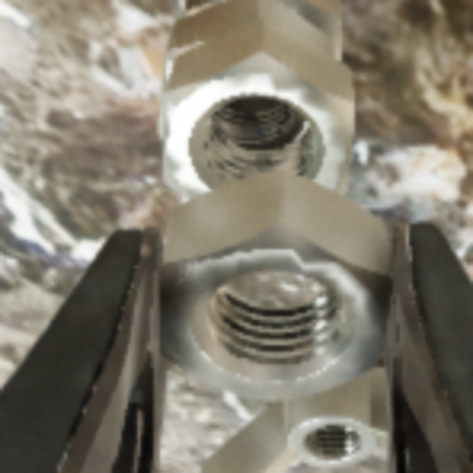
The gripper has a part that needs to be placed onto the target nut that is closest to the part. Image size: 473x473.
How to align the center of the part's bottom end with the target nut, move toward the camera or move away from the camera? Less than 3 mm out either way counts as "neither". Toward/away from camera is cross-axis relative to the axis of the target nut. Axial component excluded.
toward
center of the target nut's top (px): (256, 151)
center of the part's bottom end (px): (274, 256)
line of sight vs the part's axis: 40°
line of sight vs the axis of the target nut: 33°
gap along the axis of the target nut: 14 mm
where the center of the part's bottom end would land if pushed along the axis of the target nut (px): (276, 189)
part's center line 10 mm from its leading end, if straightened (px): (272, 313)
